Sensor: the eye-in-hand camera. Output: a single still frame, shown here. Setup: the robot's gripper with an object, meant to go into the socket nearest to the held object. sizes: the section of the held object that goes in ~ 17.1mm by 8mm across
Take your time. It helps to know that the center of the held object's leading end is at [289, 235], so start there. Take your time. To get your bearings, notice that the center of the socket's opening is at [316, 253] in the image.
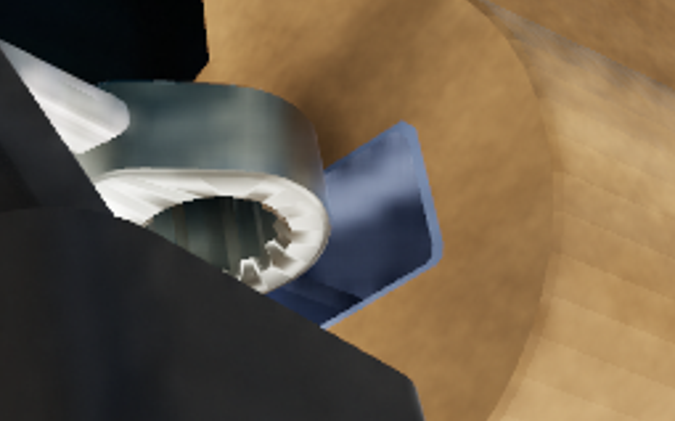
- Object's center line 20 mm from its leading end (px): [81, 139]
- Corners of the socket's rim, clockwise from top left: [207, 248], [404, 125], [435, 258], [231, 378]
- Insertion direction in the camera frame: [0.77, 0.35, 0.53]
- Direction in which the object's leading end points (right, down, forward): [0.78, 0.40, 0.48]
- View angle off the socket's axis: 46°
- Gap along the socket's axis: 1.2 mm
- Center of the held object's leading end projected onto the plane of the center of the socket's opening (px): [301, 239]
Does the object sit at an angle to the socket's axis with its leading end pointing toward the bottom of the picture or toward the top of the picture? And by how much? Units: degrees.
Down, 3°
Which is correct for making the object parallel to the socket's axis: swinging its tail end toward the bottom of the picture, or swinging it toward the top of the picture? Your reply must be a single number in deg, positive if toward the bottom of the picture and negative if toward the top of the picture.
3
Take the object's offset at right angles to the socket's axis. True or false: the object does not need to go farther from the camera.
True
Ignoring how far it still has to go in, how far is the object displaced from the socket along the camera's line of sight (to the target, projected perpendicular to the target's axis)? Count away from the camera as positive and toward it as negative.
+2.0 mm
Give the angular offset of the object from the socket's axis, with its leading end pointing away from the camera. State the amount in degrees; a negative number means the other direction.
-3
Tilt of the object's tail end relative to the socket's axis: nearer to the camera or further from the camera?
Further
